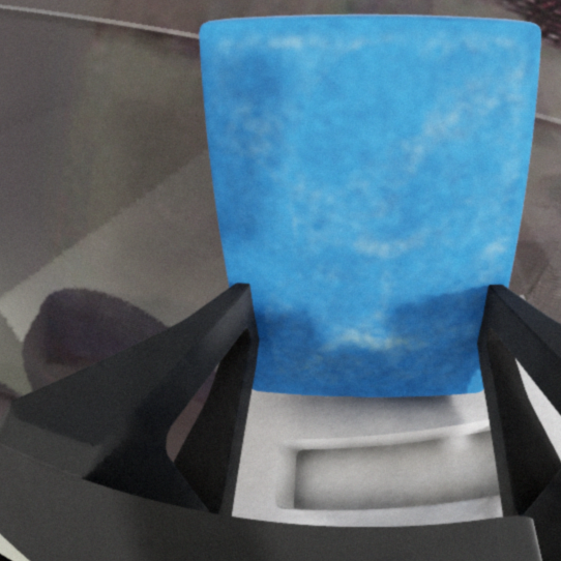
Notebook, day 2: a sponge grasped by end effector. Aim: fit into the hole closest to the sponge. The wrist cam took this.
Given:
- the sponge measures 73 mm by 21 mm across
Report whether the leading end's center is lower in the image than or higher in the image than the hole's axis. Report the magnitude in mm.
higher, 30.4 mm
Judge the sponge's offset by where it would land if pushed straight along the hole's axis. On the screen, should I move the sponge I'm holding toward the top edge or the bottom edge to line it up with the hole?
bottom
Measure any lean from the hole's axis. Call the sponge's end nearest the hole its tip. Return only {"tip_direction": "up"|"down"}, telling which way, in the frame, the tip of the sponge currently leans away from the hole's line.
{"tip_direction": "down"}
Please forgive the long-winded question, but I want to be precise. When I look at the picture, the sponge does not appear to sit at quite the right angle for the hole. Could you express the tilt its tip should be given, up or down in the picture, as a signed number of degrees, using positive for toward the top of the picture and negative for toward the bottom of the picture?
+19°
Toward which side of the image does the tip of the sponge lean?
Left
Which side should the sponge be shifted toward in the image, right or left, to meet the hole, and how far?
Right, 4.3 mm
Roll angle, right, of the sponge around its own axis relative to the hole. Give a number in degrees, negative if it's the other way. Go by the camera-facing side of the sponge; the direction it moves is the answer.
1
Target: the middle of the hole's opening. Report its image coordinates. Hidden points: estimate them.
(391, 470)
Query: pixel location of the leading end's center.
(367, 375)
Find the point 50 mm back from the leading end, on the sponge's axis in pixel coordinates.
(369, 247)
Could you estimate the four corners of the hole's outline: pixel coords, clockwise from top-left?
(279, 439), (510, 414), (523, 490), (274, 508)
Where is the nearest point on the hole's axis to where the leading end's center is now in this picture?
(382, 464)
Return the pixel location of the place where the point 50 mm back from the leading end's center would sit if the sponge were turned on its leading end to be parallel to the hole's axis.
(312, 297)
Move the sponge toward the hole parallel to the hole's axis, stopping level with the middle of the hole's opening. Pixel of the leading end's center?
(376, 387)
